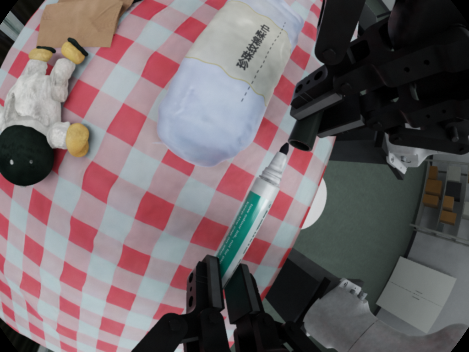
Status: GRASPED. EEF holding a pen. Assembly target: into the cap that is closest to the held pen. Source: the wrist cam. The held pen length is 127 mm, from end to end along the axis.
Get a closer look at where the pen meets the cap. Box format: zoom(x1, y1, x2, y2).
zoom(240, 90, 340, 190)
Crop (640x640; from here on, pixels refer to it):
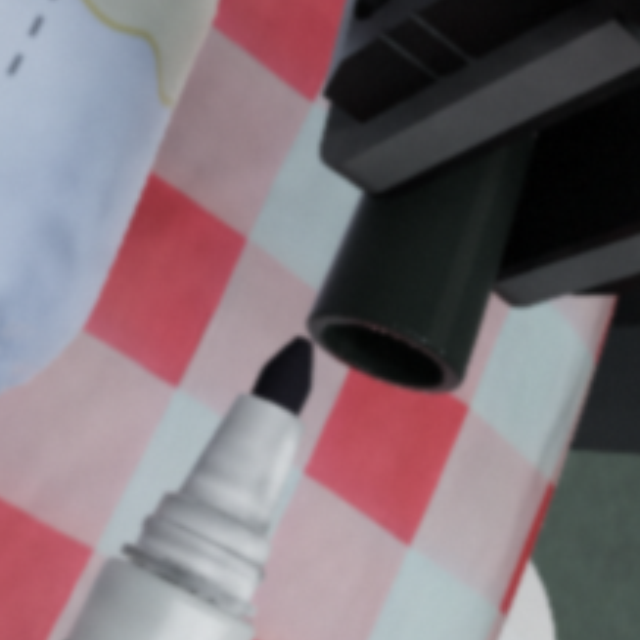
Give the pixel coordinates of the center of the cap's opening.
(382, 355)
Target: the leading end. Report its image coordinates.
(305, 339)
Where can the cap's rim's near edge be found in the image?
(392, 336)
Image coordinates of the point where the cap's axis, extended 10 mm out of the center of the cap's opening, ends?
(346, 448)
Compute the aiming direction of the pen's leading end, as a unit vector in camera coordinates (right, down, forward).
[0.45, -0.89, -0.04]
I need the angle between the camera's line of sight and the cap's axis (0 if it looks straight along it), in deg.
72°
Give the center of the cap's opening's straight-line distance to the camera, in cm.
12.1 cm
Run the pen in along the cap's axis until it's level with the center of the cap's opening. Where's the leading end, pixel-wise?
(313, 320)
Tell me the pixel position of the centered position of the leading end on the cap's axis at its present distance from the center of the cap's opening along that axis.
(375, 375)
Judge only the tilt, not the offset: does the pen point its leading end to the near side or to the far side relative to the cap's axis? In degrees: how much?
Near side, 4°
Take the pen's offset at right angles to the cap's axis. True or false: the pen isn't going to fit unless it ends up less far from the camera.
False
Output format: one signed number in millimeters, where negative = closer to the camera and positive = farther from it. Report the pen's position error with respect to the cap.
-2.0
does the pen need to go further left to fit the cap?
no
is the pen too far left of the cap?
yes
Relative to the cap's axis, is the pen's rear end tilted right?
No
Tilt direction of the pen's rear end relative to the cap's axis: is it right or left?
Left
